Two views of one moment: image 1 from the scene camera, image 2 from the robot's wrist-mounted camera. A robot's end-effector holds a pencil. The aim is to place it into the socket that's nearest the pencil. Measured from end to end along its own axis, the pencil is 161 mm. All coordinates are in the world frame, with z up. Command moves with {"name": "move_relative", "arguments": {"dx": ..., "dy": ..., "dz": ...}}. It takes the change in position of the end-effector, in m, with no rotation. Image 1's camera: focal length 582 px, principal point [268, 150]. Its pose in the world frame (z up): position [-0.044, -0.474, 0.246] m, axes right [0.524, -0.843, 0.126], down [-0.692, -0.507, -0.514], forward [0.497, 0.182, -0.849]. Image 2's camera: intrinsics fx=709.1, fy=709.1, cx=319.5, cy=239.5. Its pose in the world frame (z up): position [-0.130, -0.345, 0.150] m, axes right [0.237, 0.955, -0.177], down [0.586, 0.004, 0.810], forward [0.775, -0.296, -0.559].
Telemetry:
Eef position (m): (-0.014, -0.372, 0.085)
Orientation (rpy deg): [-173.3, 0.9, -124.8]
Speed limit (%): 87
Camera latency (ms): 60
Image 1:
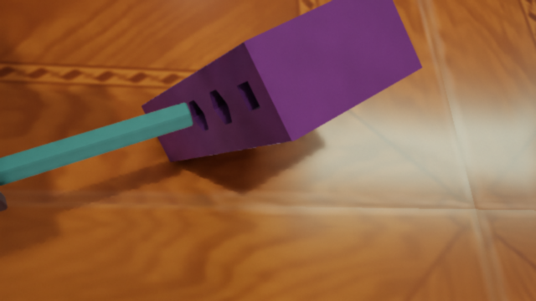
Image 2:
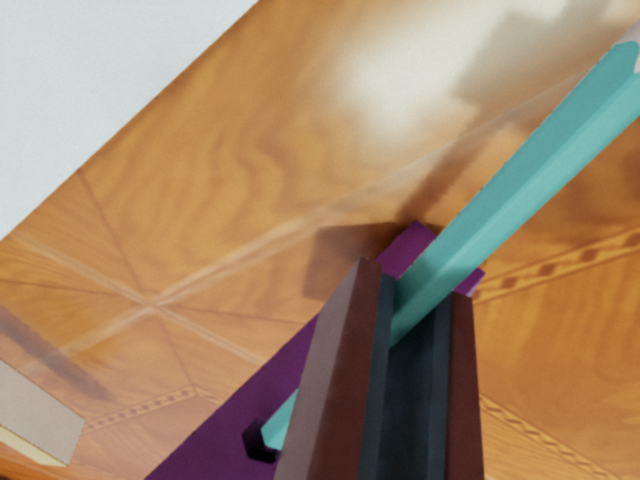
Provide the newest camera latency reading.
60 ms
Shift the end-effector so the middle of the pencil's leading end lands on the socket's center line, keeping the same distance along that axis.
{"name": "move_relative", "arguments": {"dx": -0.001, "dy": -0.002, "dz": -0.001}}
